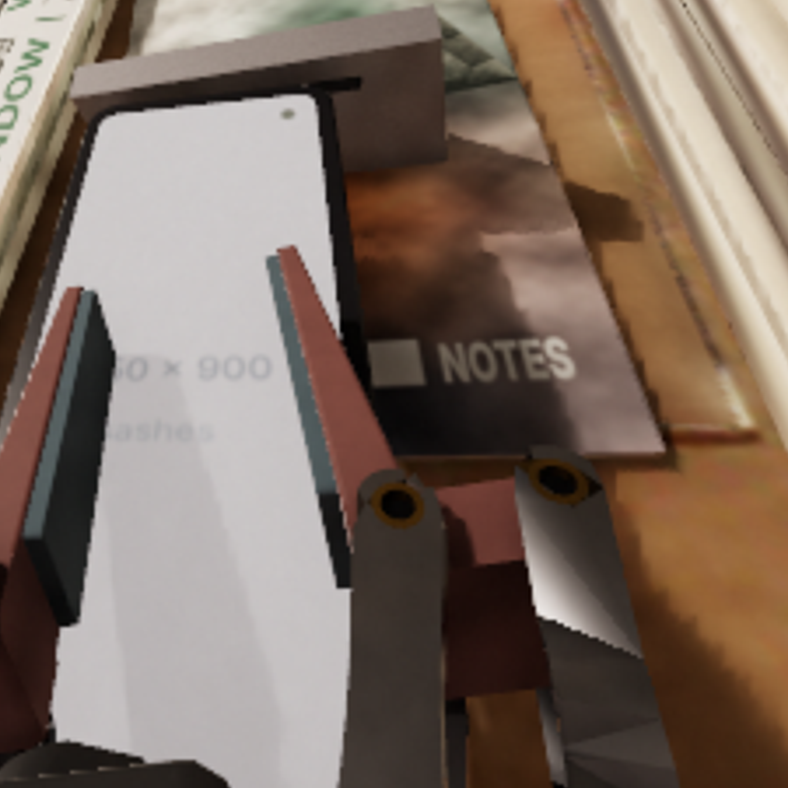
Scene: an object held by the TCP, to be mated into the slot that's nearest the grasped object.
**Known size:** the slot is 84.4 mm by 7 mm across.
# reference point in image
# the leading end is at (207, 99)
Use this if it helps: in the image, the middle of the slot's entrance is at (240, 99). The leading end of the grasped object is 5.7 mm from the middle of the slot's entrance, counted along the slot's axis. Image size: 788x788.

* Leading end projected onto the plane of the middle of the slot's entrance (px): (208, 87)
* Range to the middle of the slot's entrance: 23.6 cm
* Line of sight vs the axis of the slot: 50 deg

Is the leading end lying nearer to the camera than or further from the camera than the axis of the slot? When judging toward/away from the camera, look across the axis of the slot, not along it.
Nearer

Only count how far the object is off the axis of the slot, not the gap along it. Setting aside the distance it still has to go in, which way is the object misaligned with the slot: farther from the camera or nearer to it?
Nearer

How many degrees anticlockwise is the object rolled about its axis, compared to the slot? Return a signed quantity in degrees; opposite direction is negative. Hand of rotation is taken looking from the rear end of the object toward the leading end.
-5

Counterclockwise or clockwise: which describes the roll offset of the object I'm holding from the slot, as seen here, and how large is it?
Clockwise, 5°.

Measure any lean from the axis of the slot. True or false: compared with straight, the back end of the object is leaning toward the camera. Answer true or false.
true

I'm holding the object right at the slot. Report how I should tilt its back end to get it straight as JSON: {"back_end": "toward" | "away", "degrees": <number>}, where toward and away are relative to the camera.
{"back_end": "away", "degrees": 10}
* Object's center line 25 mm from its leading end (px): (202, 149)
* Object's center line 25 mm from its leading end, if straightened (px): (203, 159)
